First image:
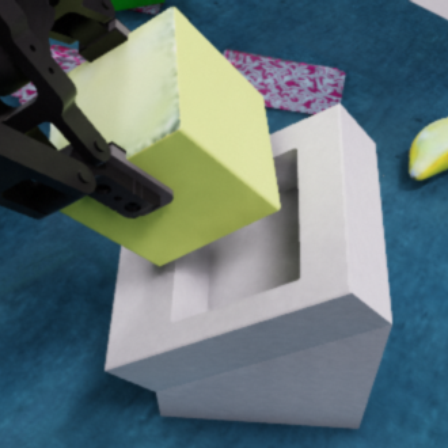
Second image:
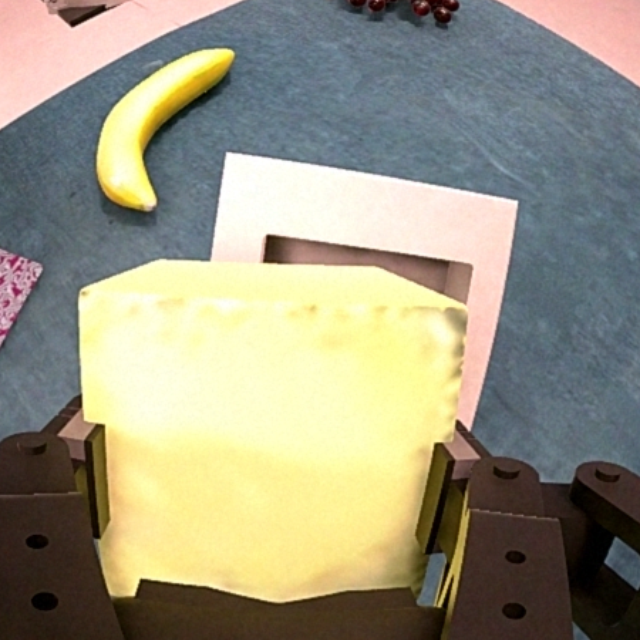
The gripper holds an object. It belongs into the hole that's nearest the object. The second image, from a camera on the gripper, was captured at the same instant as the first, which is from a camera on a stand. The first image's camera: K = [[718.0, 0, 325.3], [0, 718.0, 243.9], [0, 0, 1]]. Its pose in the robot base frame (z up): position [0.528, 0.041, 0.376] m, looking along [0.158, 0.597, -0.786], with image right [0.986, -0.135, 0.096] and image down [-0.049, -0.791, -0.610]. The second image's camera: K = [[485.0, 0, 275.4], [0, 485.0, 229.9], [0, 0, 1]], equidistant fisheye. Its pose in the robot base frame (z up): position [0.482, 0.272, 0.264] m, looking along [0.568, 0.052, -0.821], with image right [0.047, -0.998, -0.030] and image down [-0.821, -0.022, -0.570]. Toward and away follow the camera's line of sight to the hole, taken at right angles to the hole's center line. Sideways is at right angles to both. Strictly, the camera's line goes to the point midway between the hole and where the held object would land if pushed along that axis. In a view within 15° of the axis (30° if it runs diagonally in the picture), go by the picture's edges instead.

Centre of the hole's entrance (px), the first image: (234, 234)
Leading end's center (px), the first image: (213, 180)
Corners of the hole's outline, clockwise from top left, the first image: (181, 197), (297, 146), (300, 279), (170, 323)
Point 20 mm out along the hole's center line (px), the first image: (207, 214)
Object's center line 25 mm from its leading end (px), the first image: (180, 155)
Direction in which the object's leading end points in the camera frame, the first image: [0.49, 0.40, 0.77]
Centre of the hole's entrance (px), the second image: (354, 354)
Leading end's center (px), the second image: (263, 371)
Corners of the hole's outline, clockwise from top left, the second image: (264, 231), (474, 263), (430, 455), (234, 433)
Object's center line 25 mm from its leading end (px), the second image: (264, 399)
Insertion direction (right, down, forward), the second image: [0.03, -0.05, 1.00]
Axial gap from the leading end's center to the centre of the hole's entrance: 9 mm
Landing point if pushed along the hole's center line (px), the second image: (265, 363)
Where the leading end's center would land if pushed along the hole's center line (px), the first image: (224, 189)
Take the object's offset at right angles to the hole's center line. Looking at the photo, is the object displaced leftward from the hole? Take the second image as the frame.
Yes
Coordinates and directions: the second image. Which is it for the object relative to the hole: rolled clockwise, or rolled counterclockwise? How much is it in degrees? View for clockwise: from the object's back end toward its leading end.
6.0° counterclockwise
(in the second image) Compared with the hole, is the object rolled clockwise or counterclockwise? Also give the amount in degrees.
6.0° counterclockwise
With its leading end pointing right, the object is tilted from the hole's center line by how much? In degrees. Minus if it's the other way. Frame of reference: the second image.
-3.4
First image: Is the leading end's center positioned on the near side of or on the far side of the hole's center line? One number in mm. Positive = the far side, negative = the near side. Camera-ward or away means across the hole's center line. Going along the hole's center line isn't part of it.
27
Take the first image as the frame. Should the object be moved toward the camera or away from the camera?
toward the camera
